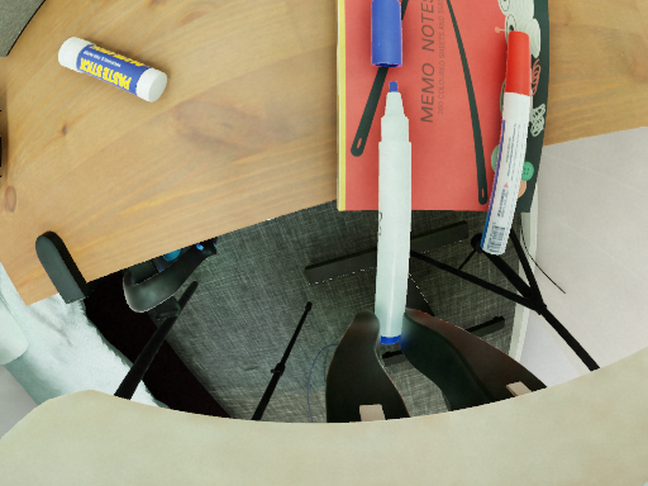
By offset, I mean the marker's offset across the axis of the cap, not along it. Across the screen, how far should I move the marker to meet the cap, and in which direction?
3 mm to the left
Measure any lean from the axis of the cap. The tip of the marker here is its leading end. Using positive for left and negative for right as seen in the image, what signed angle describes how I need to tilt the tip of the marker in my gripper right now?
-3°
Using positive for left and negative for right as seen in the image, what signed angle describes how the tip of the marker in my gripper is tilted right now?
3°
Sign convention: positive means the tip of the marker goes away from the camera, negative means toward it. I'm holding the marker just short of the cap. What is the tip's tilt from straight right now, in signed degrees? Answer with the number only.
14
